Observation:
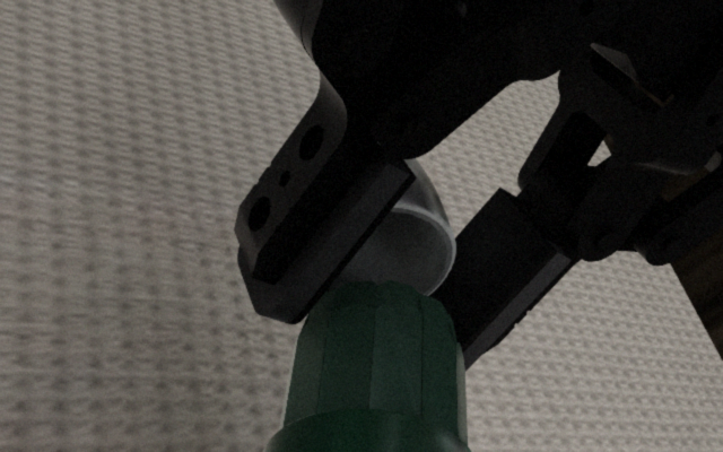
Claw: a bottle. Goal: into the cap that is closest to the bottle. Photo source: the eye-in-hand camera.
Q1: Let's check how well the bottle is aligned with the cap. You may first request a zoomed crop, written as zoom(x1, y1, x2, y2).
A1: zoom(200, 122, 530, 452)
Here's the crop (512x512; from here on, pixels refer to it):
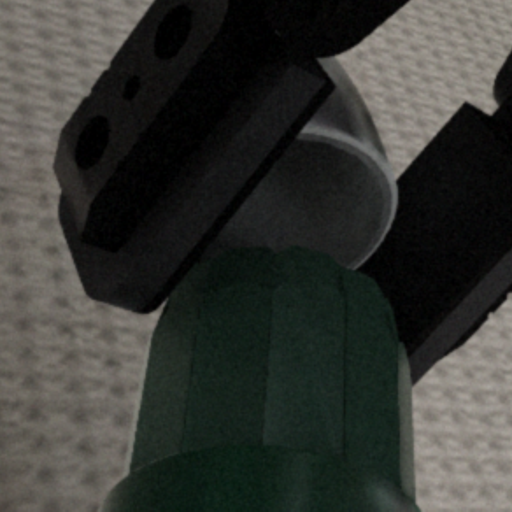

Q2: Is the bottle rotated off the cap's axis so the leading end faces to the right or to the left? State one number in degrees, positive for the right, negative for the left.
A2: +14

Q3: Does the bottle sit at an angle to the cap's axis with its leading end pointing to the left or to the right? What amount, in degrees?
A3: right, 14 degrees

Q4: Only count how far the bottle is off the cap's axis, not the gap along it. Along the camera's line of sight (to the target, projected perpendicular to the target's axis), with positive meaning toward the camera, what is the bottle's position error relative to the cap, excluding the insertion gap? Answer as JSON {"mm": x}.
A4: {"mm": -3.3}

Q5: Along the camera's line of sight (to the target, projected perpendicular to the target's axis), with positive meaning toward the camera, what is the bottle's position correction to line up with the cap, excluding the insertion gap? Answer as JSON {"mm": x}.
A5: {"mm": 3.3}

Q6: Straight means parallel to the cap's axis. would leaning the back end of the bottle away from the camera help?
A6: yes

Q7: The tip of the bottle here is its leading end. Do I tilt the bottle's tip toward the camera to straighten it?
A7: Yes.
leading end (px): (278, 323)
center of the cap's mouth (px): (258, 228)
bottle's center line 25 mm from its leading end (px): (267, 492)
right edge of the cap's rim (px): (384, 195)
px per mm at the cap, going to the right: 7.5
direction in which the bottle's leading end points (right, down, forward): [0.07, -0.67, 0.74]
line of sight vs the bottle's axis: 50 degrees

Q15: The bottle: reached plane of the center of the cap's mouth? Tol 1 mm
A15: no
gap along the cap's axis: 13.1 mm
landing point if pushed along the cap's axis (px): (258, 244)
